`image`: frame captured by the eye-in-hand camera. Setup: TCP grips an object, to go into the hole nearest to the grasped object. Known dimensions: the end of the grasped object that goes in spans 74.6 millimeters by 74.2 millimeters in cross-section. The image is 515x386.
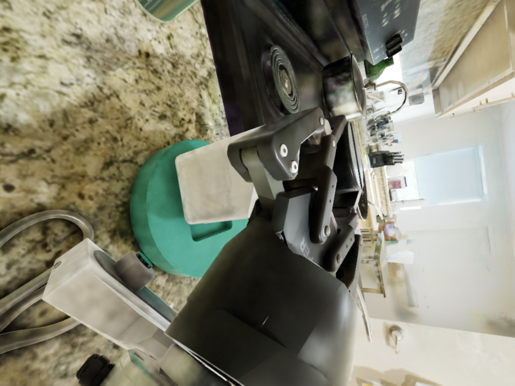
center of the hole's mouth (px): [210, 206]
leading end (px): [203, 188]
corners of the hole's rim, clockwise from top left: [181, 178], [224, 175], [233, 228], [192, 243]
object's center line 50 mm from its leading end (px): [237, 181]
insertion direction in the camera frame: [-0.84, 0.13, 0.53]
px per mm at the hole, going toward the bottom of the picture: 0.8
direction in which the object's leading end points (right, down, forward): [-0.84, 0.15, 0.52]
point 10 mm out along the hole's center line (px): [216, 205]
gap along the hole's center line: 12.6 mm
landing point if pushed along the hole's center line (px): [196, 190]

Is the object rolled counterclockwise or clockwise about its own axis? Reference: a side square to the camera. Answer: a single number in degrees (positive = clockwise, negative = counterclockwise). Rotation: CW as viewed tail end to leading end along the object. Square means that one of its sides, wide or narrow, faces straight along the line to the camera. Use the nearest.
5

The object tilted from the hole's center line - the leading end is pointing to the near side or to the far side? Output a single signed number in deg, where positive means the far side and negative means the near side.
-1

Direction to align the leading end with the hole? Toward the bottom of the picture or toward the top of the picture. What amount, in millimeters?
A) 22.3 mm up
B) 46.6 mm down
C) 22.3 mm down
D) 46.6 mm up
C

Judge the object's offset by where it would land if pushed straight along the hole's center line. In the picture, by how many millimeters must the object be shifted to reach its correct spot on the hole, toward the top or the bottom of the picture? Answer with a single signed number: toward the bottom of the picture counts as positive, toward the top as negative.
+22.3 mm

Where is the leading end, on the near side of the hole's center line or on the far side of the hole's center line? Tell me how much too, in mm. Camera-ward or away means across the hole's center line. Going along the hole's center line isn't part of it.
near side, 19.0 mm

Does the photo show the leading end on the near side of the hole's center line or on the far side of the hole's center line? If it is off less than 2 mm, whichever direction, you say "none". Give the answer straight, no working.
near side

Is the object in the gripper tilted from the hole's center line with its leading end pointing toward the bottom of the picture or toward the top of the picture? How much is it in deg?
down, 1°

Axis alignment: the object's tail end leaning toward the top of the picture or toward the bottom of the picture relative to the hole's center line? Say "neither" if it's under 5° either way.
neither
